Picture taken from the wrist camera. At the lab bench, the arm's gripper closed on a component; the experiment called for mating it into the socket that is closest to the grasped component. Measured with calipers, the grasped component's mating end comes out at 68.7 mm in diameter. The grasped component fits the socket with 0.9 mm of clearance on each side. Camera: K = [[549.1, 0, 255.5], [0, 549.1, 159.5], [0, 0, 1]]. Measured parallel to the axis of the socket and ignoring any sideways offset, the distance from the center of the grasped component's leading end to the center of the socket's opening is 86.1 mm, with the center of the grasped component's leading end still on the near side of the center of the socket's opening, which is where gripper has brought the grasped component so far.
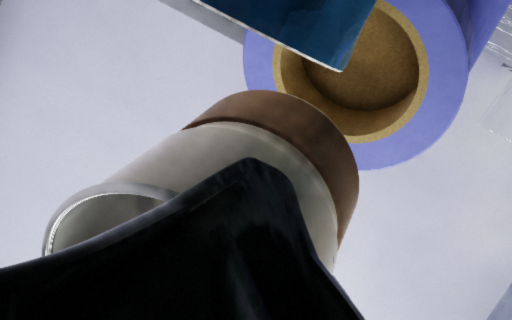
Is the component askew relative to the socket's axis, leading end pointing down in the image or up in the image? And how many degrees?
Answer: Down, 1.6°
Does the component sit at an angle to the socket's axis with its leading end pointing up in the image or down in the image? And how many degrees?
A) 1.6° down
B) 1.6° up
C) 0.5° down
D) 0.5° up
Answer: A
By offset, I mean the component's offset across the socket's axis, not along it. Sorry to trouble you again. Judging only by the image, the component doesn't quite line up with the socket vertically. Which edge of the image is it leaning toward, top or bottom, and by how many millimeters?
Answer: Bottom, 8.9 mm
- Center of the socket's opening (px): (346, 72)
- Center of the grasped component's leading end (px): (276, 167)
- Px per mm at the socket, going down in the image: 1.9
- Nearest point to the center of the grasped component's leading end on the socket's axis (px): (290, 149)
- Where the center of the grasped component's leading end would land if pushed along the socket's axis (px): (334, 87)
